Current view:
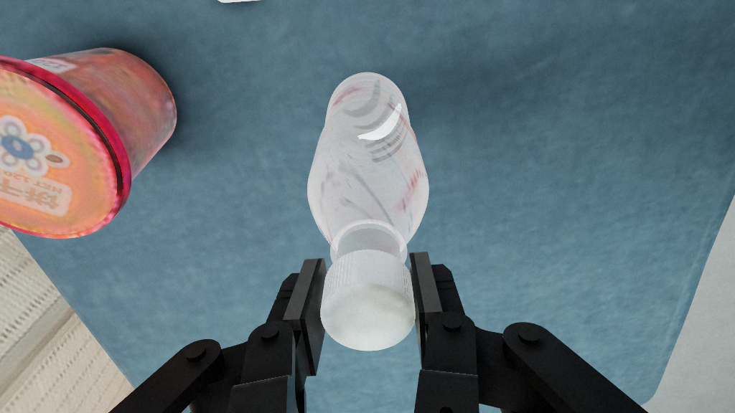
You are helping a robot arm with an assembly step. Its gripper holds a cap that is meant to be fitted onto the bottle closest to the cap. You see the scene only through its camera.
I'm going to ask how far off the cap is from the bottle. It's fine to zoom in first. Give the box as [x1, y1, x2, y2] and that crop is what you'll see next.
[280, 170, 440, 330]
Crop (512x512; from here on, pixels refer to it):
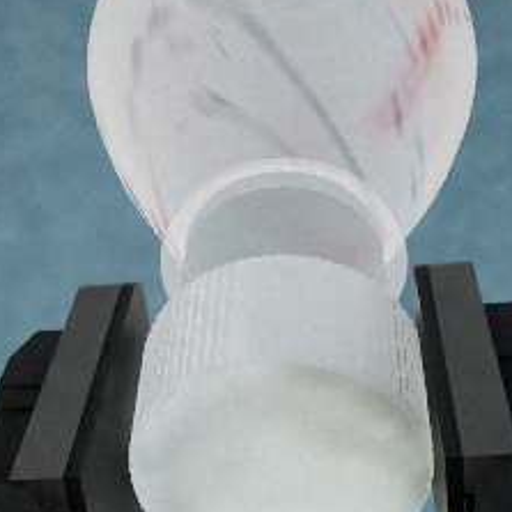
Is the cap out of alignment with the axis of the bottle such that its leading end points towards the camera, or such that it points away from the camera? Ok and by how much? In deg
2.3° away
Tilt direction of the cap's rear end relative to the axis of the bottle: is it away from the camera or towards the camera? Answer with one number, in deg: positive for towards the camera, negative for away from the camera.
2.3
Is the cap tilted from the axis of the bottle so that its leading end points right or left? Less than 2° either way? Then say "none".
none
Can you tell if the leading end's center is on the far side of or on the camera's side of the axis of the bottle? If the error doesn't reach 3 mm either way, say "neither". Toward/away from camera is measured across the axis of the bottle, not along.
neither
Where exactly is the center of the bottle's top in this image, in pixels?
(283, 269)
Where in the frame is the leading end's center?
(283, 367)
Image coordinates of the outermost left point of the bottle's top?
(159, 270)
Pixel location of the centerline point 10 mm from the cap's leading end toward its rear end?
(282, 427)
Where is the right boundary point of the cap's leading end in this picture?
(424, 368)
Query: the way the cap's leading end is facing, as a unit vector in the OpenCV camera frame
[0.02, -0.49, 0.87]
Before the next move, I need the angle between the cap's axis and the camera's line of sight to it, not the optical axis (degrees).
40.5
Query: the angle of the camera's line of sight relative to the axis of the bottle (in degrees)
38.5
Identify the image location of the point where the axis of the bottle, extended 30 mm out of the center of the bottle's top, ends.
(285, 442)
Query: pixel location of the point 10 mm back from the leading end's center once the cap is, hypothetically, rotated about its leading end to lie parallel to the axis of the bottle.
(284, 430)
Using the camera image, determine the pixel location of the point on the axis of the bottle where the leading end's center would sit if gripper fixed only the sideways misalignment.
(284, 366)
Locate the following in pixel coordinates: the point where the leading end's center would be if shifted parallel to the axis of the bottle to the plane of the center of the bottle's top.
(283, 270)
